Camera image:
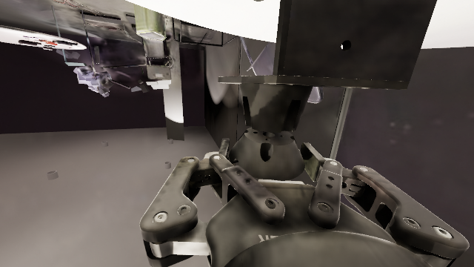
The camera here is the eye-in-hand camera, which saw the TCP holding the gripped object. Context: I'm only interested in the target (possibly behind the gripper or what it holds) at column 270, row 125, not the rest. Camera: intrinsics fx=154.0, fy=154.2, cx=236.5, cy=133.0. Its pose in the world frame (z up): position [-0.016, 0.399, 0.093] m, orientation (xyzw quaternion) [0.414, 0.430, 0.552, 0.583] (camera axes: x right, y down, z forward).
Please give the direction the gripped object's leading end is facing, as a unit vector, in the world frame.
[-0.10, 0.01, -1.00]
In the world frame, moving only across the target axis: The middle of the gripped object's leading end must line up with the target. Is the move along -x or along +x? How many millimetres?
Can't tell exactly from this view: probably between 1.0 mm +x and 15.0 mm +x. I'd look again from closer, or from another side.
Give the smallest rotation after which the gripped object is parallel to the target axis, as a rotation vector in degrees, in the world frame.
[0, -6, 0]
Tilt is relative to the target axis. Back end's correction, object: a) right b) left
a
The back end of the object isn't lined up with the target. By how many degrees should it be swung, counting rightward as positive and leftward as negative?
+2°
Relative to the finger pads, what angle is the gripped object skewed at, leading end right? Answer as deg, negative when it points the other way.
0
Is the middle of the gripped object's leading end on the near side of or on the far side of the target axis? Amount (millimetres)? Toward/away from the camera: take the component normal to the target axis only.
Unclear from this view: probably between 8.0 mm to the near side and 9.0 mm to the far side. A closer look or another angle would help.
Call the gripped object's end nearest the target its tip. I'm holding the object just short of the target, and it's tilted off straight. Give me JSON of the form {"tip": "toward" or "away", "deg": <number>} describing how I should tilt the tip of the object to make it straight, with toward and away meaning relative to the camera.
{"tip": "away", "deg": 5}
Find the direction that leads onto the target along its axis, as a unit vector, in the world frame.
[0.00, 0.00, -1.00]
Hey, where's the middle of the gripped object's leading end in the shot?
(268, 134)
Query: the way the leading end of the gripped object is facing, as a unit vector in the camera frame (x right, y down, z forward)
[0.05, -0.92, -0.38]
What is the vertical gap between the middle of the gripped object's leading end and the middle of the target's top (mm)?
7.7 mm
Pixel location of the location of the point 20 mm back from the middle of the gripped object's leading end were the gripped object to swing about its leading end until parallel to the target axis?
(266, 153)
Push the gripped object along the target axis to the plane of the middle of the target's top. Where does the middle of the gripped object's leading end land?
(269, 126)
